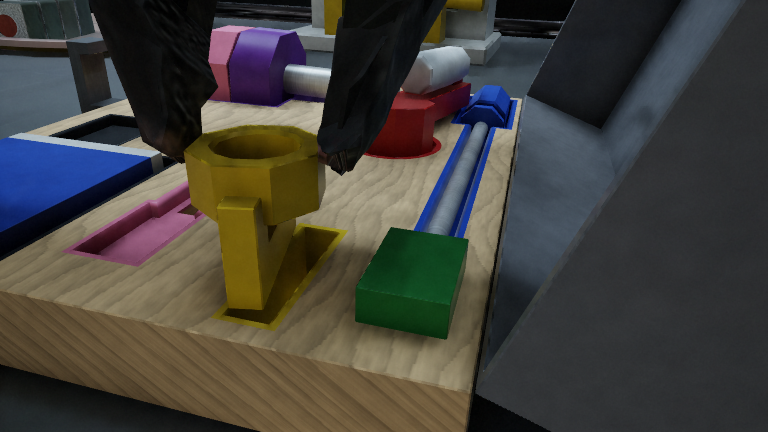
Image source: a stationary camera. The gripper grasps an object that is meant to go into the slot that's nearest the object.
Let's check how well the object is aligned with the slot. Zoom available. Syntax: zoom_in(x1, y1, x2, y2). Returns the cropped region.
zoom_in(140, 70, 390, 320)
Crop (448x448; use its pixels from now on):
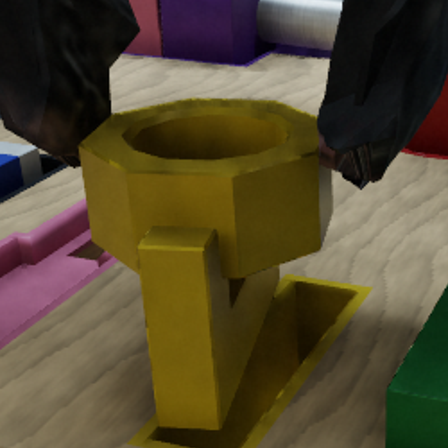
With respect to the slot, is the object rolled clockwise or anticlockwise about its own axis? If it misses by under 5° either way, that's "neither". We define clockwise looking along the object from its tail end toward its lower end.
Anticlockwise
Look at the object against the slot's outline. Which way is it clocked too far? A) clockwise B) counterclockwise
B
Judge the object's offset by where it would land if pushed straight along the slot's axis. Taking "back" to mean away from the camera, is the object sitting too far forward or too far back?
too far back
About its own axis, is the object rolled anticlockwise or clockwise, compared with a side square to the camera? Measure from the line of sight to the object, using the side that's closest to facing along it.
Clockwise
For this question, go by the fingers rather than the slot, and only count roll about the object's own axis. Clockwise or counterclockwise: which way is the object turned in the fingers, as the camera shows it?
counterclockwise
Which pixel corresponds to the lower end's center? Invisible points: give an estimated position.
(227, 344)
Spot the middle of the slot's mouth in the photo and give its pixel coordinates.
(267, 354)
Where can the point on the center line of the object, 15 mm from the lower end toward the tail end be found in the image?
(218, 236)
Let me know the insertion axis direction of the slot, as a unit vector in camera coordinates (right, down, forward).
[-0.03, 0.90, 0.44]
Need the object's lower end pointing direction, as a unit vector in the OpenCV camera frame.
[-0.03, 0.90, 0.44]
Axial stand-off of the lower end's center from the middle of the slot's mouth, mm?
0.7 mm
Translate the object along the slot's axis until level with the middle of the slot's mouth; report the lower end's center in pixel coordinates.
(227, 349)
